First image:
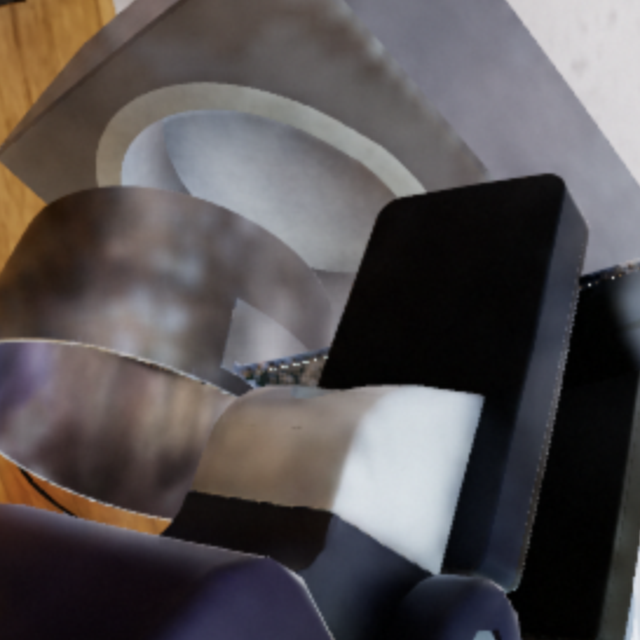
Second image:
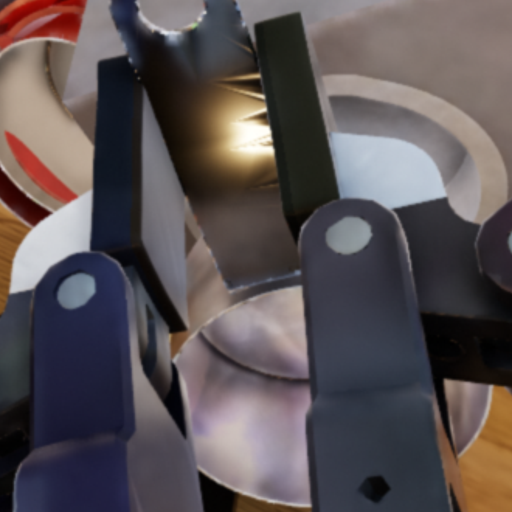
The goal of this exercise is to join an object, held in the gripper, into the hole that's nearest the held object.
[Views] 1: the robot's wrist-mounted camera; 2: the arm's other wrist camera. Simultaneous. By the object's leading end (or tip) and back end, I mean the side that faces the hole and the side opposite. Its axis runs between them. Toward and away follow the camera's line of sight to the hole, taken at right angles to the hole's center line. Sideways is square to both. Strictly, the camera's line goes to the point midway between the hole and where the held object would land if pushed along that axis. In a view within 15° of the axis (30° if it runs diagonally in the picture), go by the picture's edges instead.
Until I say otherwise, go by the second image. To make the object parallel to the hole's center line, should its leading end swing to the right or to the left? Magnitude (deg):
Right, 4 degrees

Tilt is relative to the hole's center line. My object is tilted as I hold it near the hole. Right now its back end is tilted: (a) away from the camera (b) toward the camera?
b

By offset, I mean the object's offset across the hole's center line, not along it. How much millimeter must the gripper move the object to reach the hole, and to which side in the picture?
6 mm to the right

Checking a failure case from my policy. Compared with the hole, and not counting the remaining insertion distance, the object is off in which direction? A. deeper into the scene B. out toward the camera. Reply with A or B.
A

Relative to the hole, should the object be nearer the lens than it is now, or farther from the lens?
Nearer
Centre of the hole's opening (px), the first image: (267, 236)
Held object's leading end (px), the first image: (175, 293)
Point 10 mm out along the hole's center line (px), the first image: (245, 281)
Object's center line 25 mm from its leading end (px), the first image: (133, 434)
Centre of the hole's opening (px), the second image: (338, 197)
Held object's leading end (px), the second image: (310, 289)
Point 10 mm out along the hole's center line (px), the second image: (340, 235)
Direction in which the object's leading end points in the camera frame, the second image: [0.05, -0.49, 0.87]
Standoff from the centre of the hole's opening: 17 mm
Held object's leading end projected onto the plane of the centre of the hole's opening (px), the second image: (309, 221)
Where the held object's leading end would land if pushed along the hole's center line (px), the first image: (217, 213)
